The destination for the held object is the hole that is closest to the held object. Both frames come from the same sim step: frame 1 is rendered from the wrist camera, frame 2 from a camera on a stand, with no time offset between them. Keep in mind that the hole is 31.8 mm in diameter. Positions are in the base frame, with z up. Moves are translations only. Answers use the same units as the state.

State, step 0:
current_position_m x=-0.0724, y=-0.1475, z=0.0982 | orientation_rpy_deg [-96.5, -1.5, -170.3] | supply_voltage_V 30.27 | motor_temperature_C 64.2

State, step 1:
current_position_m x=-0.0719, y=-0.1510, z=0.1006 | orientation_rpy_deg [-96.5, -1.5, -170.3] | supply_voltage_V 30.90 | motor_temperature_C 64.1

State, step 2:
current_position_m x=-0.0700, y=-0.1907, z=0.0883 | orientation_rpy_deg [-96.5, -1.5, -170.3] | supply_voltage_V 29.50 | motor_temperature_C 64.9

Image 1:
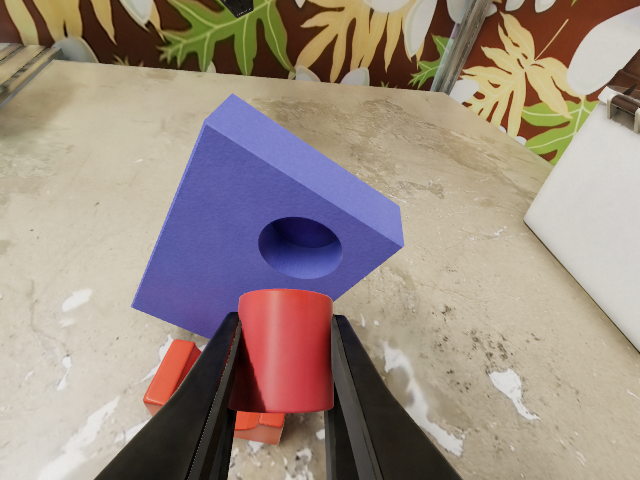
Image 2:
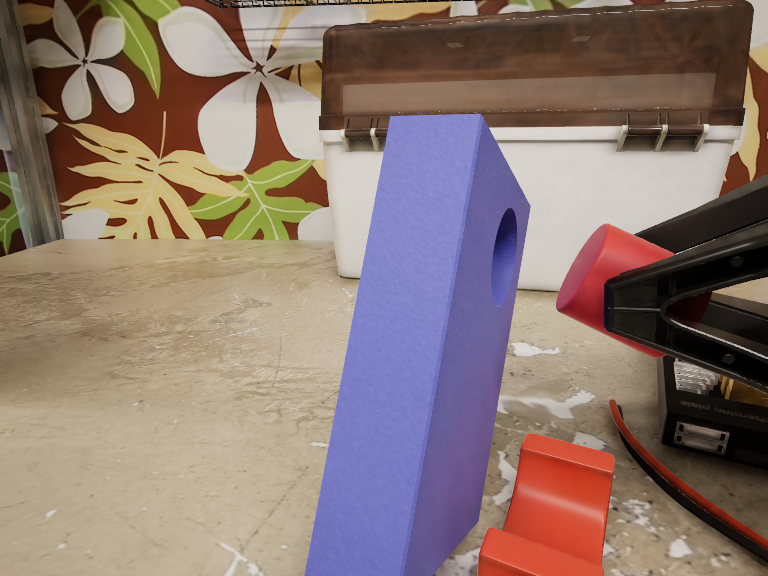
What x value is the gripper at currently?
-0.0700 m
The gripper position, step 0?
x=-0.0724, y=-0.1475, z=0.0982
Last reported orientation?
[-96.5, -1.5, -170.3]
